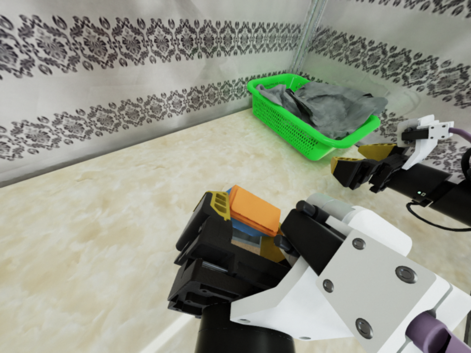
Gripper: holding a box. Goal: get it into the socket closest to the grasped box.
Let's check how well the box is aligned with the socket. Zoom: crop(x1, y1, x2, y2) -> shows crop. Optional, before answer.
crop(170, 160, 280, 270)
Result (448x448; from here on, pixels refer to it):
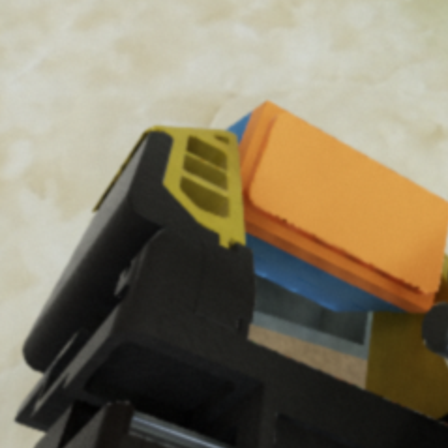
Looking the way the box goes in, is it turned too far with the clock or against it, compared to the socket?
With it
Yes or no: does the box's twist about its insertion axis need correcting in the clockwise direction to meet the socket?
No
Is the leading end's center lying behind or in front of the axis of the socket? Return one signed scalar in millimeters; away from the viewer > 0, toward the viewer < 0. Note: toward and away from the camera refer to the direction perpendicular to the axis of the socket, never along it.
-5.5
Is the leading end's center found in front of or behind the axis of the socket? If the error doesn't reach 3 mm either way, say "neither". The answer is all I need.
In front
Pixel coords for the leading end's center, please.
(270, 227)
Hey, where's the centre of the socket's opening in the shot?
(289, 261)
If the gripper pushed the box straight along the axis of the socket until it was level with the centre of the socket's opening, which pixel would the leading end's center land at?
(268, 227)
